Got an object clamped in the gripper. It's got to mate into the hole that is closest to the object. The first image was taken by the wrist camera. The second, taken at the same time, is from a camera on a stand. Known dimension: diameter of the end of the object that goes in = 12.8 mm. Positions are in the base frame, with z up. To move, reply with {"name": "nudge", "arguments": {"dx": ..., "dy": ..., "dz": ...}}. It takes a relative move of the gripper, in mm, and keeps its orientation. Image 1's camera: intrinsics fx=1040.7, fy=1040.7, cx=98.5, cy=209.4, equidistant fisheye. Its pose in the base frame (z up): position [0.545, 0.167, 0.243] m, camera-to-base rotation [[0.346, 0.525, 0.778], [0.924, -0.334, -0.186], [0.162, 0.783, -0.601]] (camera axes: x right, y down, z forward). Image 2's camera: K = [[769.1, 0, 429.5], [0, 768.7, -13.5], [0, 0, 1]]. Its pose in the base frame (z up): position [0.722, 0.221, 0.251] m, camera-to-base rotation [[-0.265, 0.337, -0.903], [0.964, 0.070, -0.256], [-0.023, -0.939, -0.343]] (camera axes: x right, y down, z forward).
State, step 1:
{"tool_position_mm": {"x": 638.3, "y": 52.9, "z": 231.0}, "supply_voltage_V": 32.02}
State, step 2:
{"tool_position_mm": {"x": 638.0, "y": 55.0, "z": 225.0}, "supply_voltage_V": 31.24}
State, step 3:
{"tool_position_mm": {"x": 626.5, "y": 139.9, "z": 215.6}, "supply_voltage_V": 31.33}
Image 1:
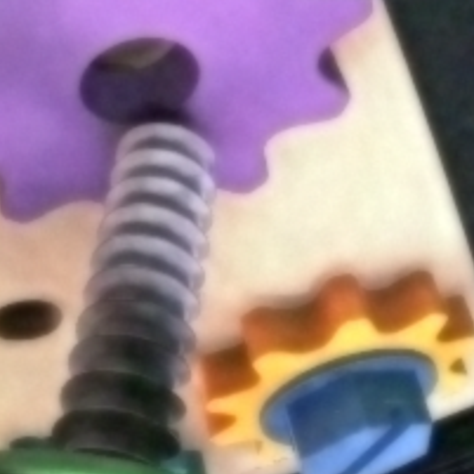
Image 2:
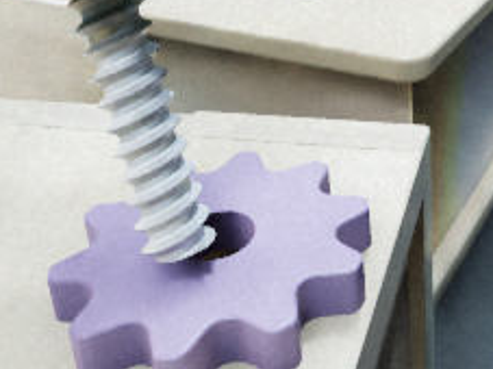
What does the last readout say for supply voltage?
31.33 V
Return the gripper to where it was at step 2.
{"name": "nudge", "arguments": {"dx": 11.5, "dy": -84.9, "dz": 9.4}}
